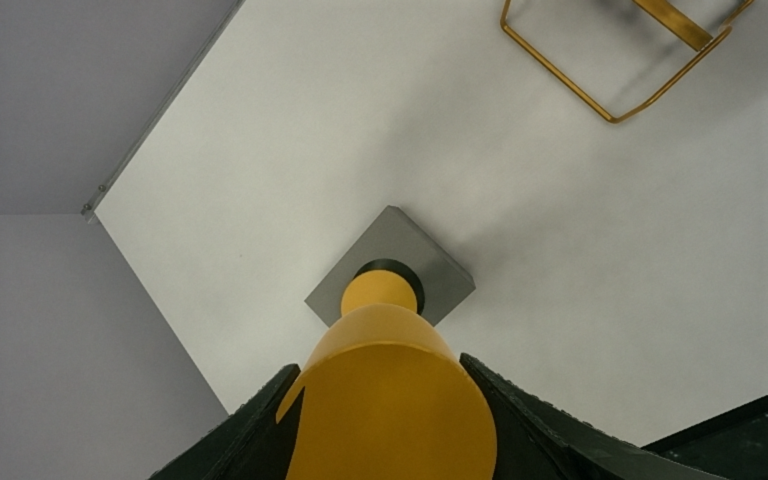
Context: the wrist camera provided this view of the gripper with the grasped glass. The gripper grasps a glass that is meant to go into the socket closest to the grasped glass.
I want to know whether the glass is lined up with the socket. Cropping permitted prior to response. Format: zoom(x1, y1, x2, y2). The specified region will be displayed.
zoom(130, 140, 470, 480)
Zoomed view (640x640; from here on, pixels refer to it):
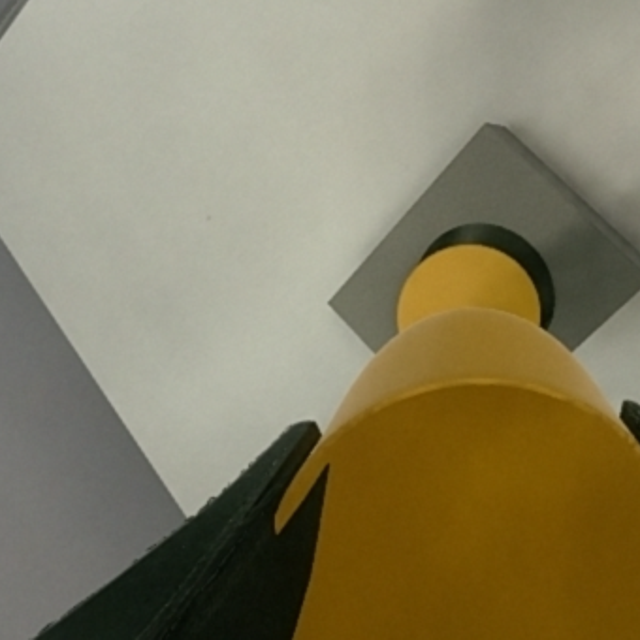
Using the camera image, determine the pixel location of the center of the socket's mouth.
(482, 294)
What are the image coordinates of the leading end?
(469, 315)
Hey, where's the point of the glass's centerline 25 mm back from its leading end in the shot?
(469, 331)
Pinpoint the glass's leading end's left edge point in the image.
(397, 315)
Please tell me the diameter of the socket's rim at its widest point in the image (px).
146
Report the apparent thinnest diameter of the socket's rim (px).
134
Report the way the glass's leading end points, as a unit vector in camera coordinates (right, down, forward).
[-0.03, -0.06, 1.00]
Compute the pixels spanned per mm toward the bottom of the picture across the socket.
1.8
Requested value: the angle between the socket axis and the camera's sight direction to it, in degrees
22
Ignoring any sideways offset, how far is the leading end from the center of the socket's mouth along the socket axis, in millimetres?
Hard to tell at this size: roughly 3 to 32 mm. A closer look would settle it.
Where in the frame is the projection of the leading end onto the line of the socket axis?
(475, 302)
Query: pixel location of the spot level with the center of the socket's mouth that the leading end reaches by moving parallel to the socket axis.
(476, 306)
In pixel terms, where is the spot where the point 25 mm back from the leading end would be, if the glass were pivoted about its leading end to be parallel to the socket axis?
(454, 332)
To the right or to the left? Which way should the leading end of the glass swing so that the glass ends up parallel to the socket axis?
right
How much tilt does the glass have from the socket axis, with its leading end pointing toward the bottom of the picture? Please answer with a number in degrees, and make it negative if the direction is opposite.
2
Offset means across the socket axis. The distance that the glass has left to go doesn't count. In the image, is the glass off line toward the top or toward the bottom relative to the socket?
Toward the bottom
